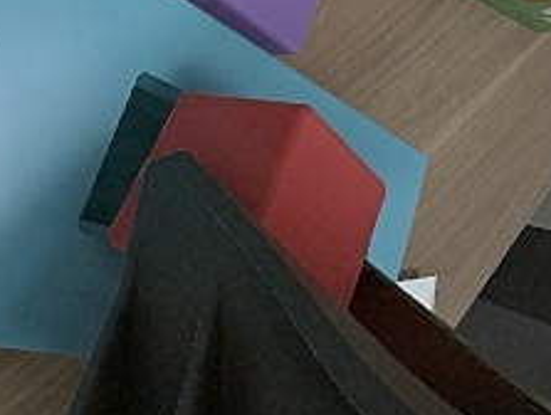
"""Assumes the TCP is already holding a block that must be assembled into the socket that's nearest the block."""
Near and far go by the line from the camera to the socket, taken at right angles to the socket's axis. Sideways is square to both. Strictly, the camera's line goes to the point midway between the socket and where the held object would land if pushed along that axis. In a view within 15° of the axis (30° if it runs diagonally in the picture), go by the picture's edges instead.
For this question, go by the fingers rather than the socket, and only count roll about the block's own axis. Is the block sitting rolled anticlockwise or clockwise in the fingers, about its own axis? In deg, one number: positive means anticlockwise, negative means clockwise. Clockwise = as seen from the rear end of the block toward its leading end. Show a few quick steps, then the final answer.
Across its leading end, its midline runs from (159, 267) to (226, 126)
Square in the fingers, that would run from (167, 270) to (220, 122)
So it's rolled about 9° clockwise
Answer: -9
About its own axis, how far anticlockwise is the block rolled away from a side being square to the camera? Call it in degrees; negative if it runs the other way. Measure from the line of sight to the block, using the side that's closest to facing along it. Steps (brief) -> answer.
Across its leading end, its midline runs from (159, 267) to (226, 126)
Square to the camera, that would run from (170, 271) to (217, 120)
So it's rolled about 12° clockwise
Answer: -12
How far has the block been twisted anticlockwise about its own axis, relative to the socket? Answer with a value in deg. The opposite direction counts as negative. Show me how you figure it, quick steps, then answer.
Across its leading end, its midline runs from (159, 267) to (226, 126)
Matched to the socket, that would run from (168, 270) to (219, 121)
So it's rolled about 9° clockwise
Answer: -9
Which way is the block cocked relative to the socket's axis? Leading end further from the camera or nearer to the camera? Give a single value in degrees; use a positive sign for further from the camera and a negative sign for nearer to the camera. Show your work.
If it were straight, the block would be seen about 38° from end-on
It's seen about 44° from end-on
Its rear end leans 44 - 38 = 6° further from the camera, so its leading end points nearer to the camera
Answer: -6
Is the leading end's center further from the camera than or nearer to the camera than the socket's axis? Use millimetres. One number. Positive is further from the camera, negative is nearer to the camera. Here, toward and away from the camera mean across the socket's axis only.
5.5
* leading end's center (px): (194, 193)
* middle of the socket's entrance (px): (173, 172)
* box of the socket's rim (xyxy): [74, 68, 252, 266]
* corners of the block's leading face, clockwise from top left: (180, 88), (265, 159), (207, 291), (101, 238)
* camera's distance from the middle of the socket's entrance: 14.5 cm
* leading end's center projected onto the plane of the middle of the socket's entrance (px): (185, 189)
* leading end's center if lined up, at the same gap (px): (183, 175)
